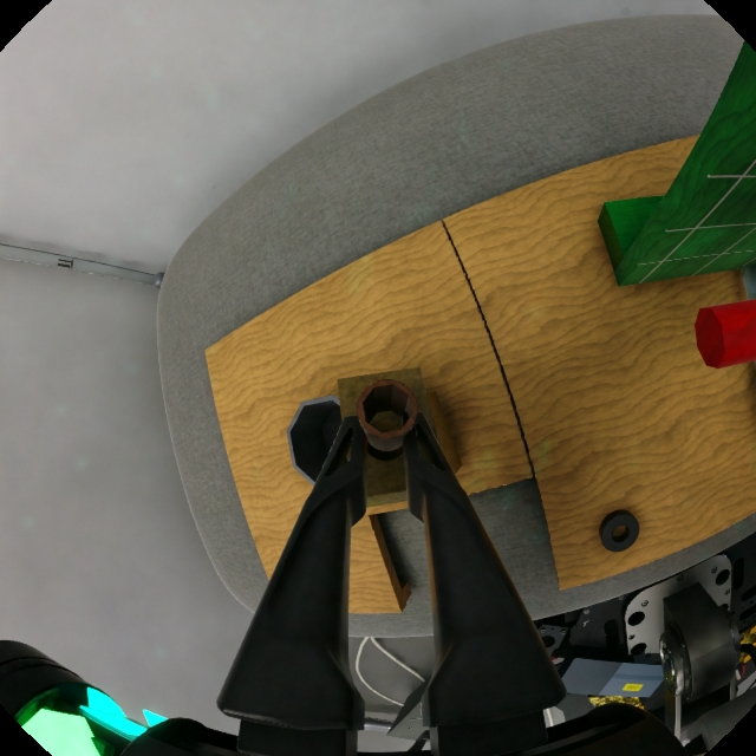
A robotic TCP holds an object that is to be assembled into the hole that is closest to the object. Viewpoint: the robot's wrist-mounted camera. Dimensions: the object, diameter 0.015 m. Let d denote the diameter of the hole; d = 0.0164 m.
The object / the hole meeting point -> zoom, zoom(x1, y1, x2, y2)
zoom(280, 310, 440, 470)
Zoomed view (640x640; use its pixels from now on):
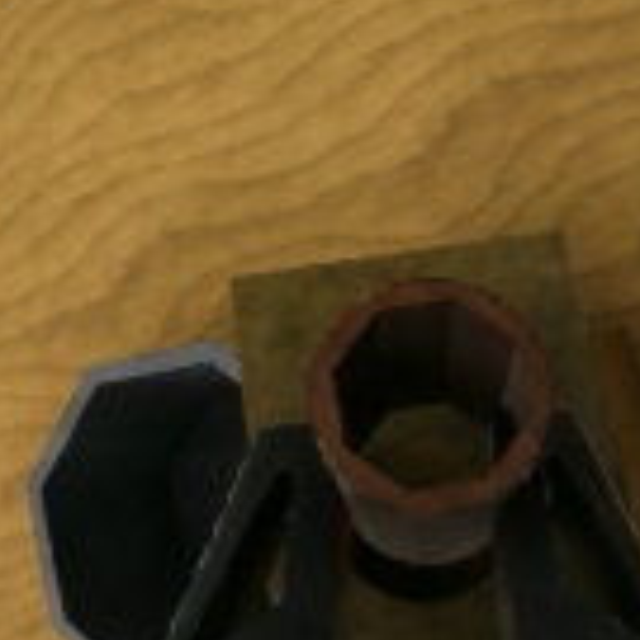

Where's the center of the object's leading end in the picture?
[429, 474]

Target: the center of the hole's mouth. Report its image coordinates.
[423, 518]

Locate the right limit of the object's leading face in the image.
[521, 476]

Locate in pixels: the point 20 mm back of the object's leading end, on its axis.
[430, 426]

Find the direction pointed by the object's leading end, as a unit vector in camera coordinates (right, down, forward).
[0.02, 0.31, 0.95]

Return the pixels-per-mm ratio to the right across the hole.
10.8

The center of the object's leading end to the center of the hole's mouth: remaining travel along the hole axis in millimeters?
16.4 mm

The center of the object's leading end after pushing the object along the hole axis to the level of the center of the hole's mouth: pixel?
[427, 537]

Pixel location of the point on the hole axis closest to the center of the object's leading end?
[424, 452]

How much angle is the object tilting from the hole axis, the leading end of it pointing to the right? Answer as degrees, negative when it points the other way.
0

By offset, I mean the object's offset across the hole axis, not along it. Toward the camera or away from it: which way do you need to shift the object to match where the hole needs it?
Away

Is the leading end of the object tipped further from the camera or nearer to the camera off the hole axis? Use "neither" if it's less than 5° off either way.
Further

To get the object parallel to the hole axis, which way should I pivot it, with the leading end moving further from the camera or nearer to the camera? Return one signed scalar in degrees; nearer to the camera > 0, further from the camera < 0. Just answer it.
12

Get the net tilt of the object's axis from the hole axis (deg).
12
